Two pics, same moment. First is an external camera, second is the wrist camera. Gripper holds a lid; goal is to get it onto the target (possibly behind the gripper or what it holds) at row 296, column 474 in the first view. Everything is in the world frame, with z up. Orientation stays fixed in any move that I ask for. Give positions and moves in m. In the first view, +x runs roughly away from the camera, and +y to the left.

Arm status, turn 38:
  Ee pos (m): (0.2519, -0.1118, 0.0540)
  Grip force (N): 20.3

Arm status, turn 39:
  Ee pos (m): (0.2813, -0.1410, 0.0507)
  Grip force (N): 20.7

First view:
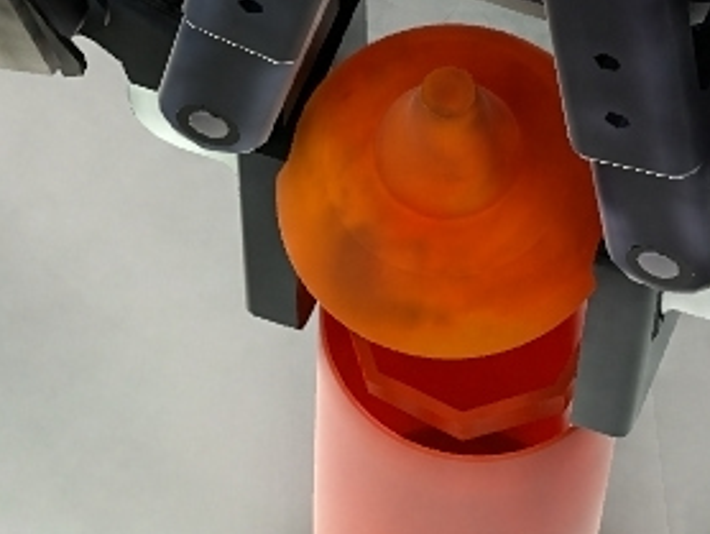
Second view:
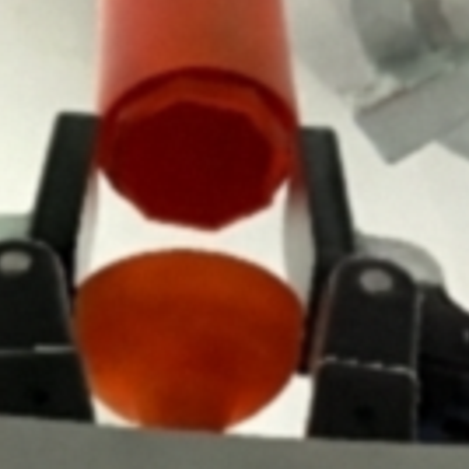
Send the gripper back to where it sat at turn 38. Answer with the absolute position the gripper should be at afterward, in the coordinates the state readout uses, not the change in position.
(0.2519, -0.1118, 0.0540)
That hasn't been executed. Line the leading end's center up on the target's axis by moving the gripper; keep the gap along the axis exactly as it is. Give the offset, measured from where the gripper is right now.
(0.0030, -0.0011, 0.0000)
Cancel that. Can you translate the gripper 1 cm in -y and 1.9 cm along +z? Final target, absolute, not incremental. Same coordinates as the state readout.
(0.2813, -0.1510, 0.0697)
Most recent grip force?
20.7 N
